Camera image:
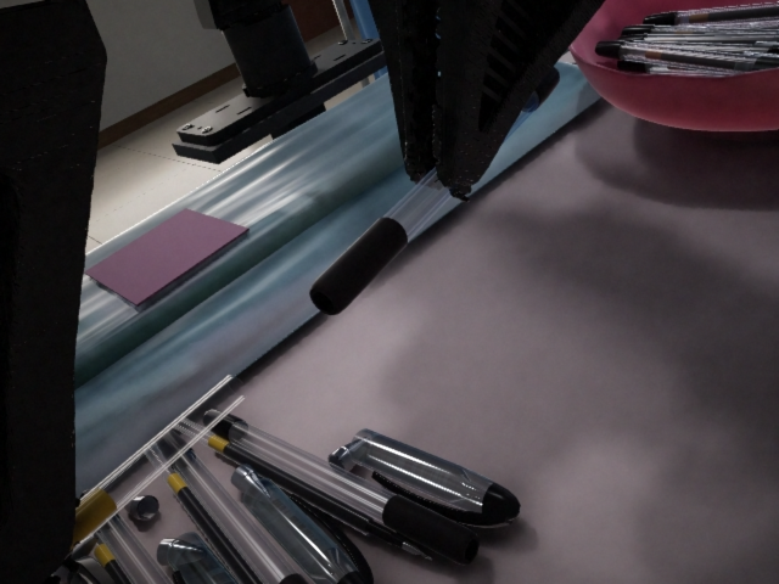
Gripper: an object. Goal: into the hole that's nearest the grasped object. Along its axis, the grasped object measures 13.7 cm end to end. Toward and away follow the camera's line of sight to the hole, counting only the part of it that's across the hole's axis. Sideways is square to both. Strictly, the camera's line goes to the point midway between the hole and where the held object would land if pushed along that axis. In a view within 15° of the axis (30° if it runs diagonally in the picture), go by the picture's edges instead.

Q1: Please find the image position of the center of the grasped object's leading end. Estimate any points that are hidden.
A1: (237, 386)
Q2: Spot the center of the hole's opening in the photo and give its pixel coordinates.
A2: (323, 301)
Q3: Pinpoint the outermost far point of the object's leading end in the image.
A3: (232, 391)
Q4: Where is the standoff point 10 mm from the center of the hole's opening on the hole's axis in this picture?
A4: (296, 331)
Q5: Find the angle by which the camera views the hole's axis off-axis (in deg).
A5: 61°
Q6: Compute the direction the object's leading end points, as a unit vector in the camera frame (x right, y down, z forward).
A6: [0.53, -0.49, 0.69]
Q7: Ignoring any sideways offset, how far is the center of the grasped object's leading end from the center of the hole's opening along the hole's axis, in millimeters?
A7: 28.9 mm
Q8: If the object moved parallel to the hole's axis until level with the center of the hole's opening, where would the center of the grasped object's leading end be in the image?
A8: (322, 292)
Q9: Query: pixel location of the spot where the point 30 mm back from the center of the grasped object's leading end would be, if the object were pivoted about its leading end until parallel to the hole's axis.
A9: (121, 513)
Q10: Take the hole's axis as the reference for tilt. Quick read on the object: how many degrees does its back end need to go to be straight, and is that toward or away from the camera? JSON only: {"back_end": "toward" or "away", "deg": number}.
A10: {"back_end": "away", "deg": 10}
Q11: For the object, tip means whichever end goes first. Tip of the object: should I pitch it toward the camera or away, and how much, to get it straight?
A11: Toward, 10°
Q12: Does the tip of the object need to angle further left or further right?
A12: Further left
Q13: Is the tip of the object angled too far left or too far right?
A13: Too far right
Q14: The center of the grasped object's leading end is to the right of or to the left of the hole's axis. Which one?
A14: Left
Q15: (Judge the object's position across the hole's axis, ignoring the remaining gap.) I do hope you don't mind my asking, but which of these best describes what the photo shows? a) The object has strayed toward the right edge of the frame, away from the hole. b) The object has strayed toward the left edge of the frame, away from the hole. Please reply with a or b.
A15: b
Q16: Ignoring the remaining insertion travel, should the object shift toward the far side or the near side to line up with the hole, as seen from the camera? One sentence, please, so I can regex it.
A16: It should shift toward the far side.
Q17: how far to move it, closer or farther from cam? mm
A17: farther, 2.8 mm
